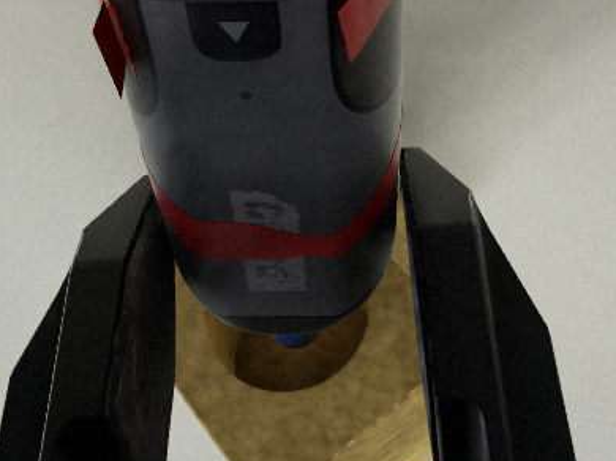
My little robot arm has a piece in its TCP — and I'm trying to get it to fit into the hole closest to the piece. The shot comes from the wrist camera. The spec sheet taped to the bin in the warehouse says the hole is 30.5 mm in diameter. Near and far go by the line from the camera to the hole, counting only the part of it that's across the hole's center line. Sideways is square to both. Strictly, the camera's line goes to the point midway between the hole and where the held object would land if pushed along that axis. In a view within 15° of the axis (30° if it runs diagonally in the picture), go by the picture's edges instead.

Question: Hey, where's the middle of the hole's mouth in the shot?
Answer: (285, 310)
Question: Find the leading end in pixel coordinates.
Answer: (294, 322)
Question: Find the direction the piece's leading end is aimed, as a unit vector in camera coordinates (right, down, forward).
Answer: [0.05, 0.58, 0.82]
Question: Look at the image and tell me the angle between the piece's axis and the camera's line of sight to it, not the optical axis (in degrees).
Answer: 25
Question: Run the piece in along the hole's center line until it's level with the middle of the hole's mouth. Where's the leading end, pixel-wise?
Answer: (296, 325)
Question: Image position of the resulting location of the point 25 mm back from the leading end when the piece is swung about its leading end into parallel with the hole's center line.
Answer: (269, 268)
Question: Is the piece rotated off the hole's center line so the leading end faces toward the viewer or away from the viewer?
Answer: toward
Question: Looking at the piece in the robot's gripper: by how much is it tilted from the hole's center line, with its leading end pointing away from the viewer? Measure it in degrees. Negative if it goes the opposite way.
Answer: -2
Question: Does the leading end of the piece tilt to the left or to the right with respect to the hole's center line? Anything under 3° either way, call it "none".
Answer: left
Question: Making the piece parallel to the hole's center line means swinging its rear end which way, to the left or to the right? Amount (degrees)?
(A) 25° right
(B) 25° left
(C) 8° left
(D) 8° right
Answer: C
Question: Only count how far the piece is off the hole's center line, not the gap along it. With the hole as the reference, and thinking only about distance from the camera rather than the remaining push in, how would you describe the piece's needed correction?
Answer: Further from the camera
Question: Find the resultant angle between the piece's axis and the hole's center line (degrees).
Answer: 8
